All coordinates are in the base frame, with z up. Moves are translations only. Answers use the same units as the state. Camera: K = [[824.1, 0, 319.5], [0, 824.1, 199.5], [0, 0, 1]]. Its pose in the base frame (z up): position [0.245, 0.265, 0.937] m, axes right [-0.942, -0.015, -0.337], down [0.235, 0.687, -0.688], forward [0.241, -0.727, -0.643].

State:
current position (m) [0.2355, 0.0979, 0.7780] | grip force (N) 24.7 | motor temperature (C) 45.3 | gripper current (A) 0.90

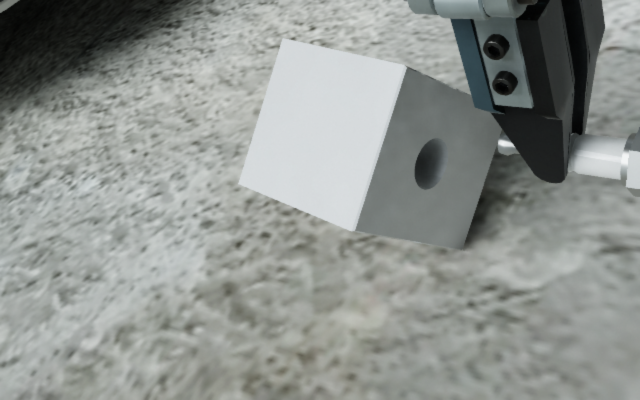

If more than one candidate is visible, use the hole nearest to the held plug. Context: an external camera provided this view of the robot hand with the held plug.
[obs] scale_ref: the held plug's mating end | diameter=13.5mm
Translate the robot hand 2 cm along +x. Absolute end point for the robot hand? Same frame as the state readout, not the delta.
[0.2555, 0.0979, 0.7780]
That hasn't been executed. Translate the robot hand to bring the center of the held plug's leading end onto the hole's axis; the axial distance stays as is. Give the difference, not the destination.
[0.0084, 0.0095, -0.0019]
